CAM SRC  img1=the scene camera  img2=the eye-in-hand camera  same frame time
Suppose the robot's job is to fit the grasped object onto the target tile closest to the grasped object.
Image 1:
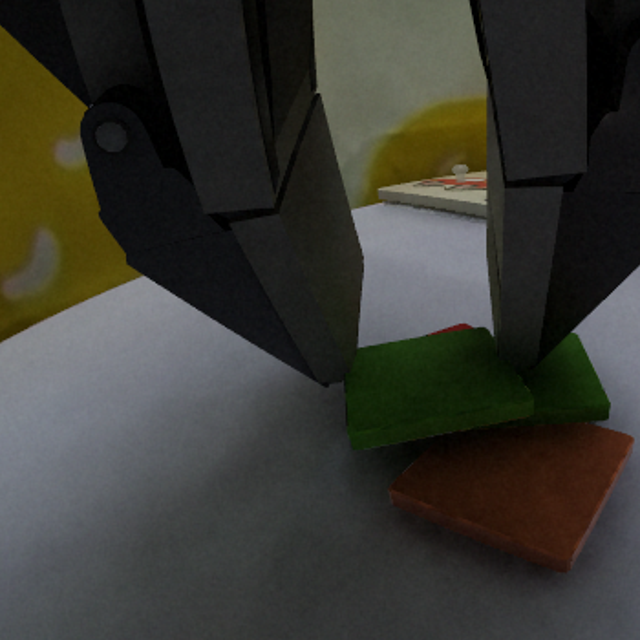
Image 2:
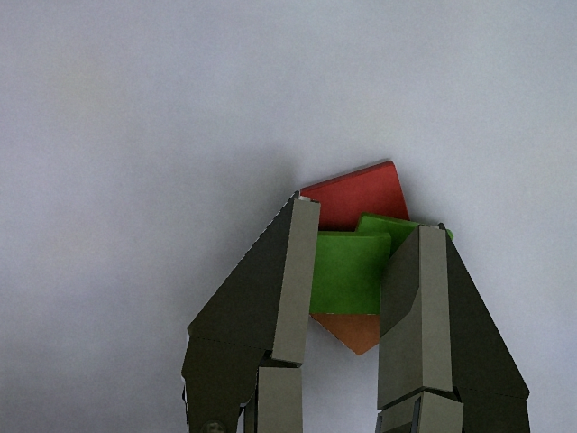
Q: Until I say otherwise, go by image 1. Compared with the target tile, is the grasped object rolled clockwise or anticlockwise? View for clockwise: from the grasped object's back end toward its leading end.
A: anticlockwise
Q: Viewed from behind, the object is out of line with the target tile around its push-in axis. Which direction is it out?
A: Counterclockwise
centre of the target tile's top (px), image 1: (516, 367)
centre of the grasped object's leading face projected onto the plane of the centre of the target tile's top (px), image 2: (338, 270)
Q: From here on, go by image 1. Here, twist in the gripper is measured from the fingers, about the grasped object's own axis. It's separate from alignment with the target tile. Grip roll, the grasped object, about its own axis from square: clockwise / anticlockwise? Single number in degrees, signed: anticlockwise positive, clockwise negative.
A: 11.8
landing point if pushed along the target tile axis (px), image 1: (429, 389)
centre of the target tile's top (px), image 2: (393, 265)
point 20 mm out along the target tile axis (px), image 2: (407, 311)
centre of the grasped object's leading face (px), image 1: (429, 387)
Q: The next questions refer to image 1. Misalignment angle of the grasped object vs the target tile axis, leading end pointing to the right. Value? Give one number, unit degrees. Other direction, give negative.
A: 0.4
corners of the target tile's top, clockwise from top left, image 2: (362, 215), (455, 235), (421, 309), (335, 293)
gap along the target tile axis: 0.3 mm
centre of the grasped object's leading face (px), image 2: (339, 271)
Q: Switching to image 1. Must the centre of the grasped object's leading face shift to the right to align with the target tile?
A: yes
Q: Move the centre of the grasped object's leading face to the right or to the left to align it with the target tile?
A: right
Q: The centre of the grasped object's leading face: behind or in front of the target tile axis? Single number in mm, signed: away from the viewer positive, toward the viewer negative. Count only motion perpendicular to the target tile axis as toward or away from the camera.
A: -5.2
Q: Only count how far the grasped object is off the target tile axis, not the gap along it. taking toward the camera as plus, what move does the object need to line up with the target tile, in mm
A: -5.2 mm
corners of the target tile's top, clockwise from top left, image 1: (440, 338), (577, 331), (613, 405), (435, 416)
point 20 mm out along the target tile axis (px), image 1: (515, 249)
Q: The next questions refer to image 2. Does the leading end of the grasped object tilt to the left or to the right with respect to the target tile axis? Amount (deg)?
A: 0.4° right
